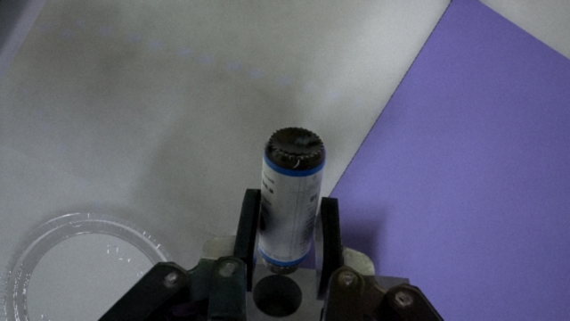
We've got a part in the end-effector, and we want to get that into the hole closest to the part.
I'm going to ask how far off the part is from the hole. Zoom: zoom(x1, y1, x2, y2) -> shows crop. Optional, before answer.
zoom(150, 11, 460, 321)
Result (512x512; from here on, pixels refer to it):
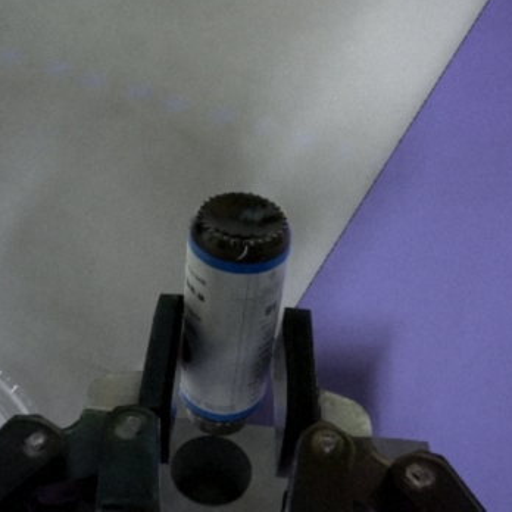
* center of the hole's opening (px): [211, 469]
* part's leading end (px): [218, 409]
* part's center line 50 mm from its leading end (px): [234, 282]
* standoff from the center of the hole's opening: 23.4 mm
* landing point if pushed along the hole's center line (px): [212, 459]

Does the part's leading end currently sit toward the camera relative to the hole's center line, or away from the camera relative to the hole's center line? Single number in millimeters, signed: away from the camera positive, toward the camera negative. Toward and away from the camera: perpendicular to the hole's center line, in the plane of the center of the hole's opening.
3.6

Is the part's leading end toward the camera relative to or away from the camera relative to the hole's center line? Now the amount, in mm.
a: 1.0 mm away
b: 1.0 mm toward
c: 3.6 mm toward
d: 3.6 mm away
d

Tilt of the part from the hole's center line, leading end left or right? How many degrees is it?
0 degrees

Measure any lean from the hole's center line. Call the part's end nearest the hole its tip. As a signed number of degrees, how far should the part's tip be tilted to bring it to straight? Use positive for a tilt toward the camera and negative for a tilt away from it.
+2°

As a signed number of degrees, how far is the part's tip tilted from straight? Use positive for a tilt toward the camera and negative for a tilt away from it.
-2°
